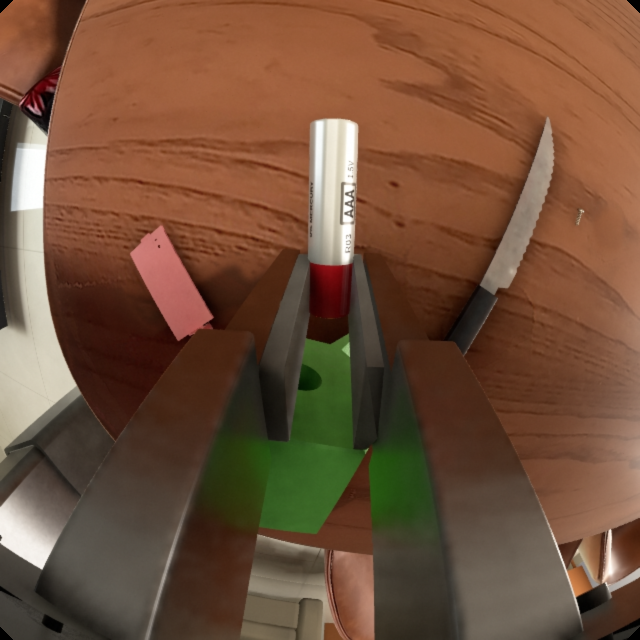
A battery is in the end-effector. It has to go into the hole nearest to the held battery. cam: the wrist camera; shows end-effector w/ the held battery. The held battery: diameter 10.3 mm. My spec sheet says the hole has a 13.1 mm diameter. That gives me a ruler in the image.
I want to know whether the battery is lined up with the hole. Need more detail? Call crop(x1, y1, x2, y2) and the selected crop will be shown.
crop(90, 50, 450, 410)
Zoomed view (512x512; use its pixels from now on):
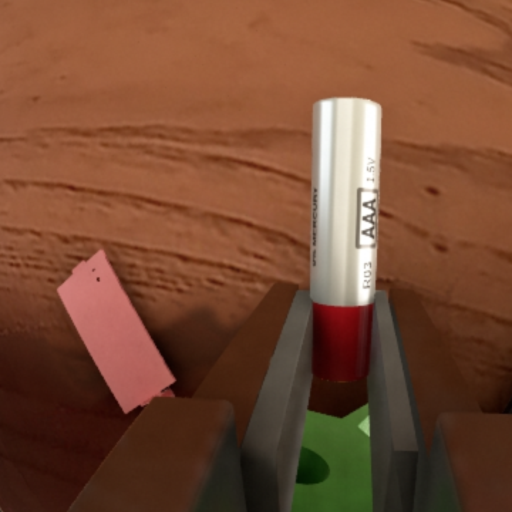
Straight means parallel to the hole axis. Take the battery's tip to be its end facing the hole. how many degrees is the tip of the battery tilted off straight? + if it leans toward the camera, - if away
-5°
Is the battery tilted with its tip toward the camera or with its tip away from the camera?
It's tilted 5° with its tip away from the camera.
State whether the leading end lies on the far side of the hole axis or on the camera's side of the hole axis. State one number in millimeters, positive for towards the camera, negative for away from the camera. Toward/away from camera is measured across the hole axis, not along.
-3
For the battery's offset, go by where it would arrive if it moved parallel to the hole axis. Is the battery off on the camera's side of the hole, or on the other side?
the other side
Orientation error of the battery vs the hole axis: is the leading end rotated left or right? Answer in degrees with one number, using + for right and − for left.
15
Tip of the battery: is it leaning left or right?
Right.
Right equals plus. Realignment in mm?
-3 mm
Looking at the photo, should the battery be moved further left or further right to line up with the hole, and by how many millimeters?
Further left, 3 mm
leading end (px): x=339, y=377
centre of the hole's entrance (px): x=294, y=462
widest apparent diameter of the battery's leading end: 60 px
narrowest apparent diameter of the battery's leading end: 23 px
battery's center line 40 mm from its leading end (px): x=346, y=131
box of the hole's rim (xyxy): [259, 442, 329, 484]
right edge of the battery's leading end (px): x=369, y=379
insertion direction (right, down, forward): [-0.29, 0.90, 0.33]
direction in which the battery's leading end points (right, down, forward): [-0.02, 0.92, 0.40]
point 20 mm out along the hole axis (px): x=327, y=359
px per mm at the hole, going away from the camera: 2.8
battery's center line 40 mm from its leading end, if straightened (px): x=416, y=147
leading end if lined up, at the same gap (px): x=322, y=376
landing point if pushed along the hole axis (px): x=311, y=460
